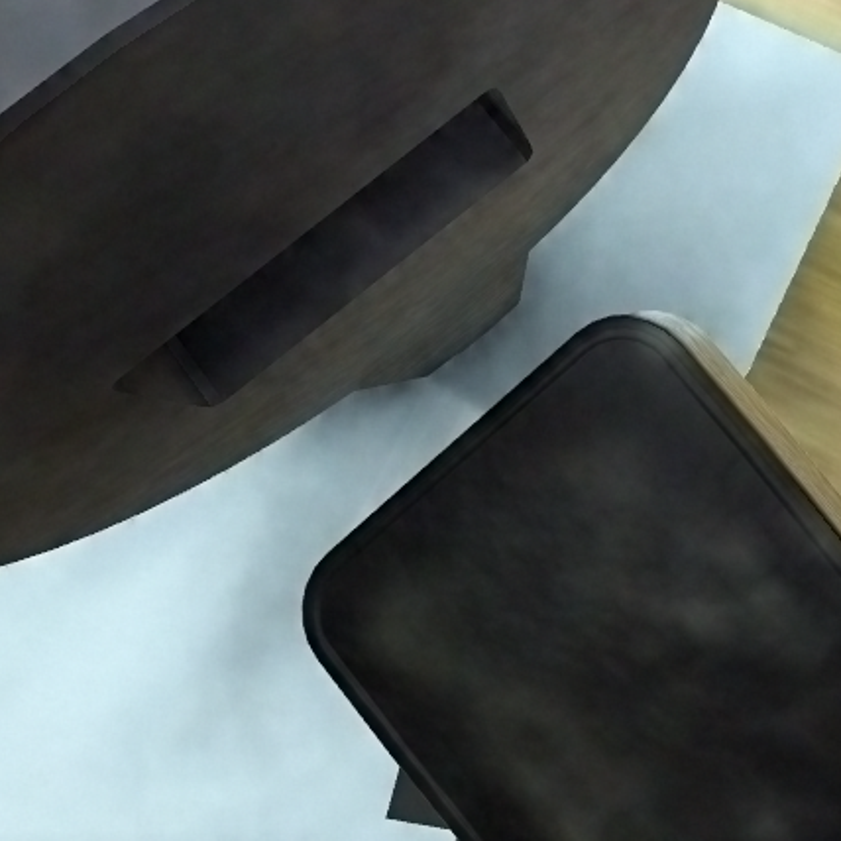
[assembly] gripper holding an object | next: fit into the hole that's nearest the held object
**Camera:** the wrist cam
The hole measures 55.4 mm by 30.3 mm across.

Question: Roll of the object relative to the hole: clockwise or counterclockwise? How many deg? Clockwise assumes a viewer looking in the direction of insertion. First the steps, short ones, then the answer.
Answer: Across its leading end, its midline runs from (340, 548) to (622, 300)
Matched to the hole, that would run from (328, 553) to (625, 302)
So it's rolled about 10° counterclockwise
Answer: counterclockwise, 10°
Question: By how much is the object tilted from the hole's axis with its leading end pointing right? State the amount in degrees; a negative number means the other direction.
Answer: -1
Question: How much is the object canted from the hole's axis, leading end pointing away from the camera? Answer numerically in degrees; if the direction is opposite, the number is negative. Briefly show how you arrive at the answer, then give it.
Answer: If it were straight, the object would be seen about 83° from end-on
It's seen about 83° from end-on
Its tail end leans 83 - 83 = 0°
Answer: 0
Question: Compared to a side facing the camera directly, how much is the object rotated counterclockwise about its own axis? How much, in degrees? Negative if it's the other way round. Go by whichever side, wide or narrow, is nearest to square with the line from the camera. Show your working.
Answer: Across its leading end, its midline runs from (340, 548) to (622, 300)
Square to the camera, that would run from (322, 554) to (625, 306)
So it's rolled about 16° counterclockwise
Answer: 16
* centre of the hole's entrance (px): (344, 259)
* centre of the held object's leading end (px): (478, 426)
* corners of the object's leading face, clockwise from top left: (285, 575), (601, 296), (639, 303), (384, 527)
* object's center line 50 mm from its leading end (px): (763, 778)
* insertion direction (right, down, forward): [-0.63, -0.76, 0.17]
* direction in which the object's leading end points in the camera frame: [-0.64, -0.75, 0.16]
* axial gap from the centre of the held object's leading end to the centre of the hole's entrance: 26.8 mm
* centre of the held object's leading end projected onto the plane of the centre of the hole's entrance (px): (345, 253)
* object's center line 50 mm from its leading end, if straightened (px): (756, 786)
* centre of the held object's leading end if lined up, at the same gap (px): (476, 430)
